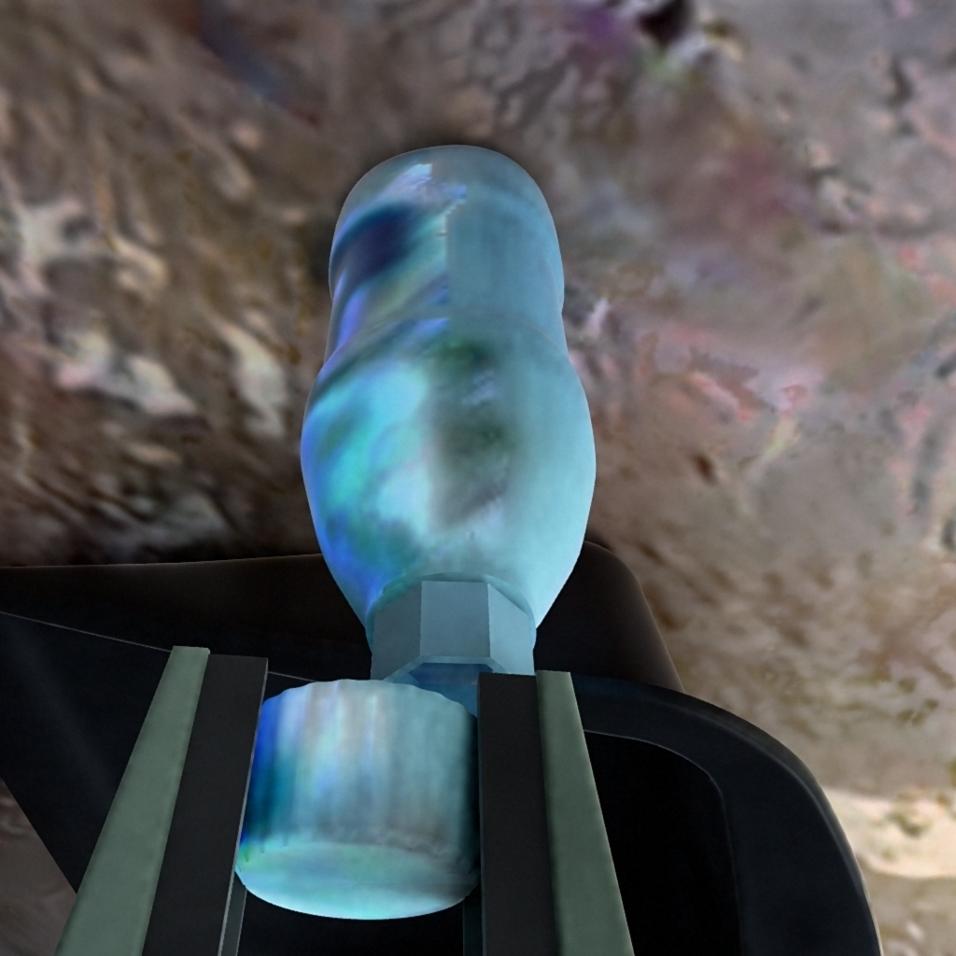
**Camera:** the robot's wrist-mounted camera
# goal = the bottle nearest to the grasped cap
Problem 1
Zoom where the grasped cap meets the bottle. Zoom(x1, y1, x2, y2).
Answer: zoom(20, 376, 600, 956)
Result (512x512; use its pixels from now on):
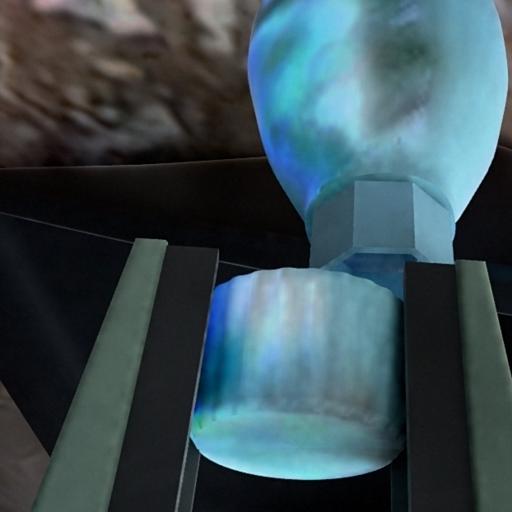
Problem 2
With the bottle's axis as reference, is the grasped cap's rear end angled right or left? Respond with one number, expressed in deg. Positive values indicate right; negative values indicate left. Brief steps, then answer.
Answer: Leading end at (306, 316)
10 mm back along its center line: (301, 380)
If it were straight, that would be at (302, 371)
The difference has a component of 1.0 px left
At about 6.94 px/mm, that's 1.0 / 6.94 = 0.1 mm
Its rear end leans asin(0.1 / 10) = 1° that way, so its leading end points right
Answer: -1
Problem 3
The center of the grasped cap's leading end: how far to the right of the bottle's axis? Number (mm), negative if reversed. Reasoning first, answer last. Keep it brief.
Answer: Leading end at (306, 316), bottle at (380, 297)
Gap along the axis ≈ 15.3 mm
Pushed straight on, it lands at (312, 243)
Its miss has a component of 70.2 px left
Scale that way ≈ 5.97 px/mm
Offset = 70.2 / 5.97 = 11.8 mm
Answer: -11.8
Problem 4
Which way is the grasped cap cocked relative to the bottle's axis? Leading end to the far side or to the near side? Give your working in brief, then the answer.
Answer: Leading end at (306, 316)
10 mm back along its center line: (301, 380)
If it were straight, that would be at (302, 371)
The difference has a component of 11.0 px to the far side
At about 4.32 px/mm, that's 11.0 / 4.32 = 2.5 mm
Its rear end leans asin(2.5 / 10) = 14° that way, so its leading end points to the near side
Answer: near side
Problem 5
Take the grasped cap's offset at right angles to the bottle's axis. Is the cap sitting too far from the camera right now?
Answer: No
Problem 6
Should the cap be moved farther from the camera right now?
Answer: Yes
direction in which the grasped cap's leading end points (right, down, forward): [0.01, -0.79, 0.62]
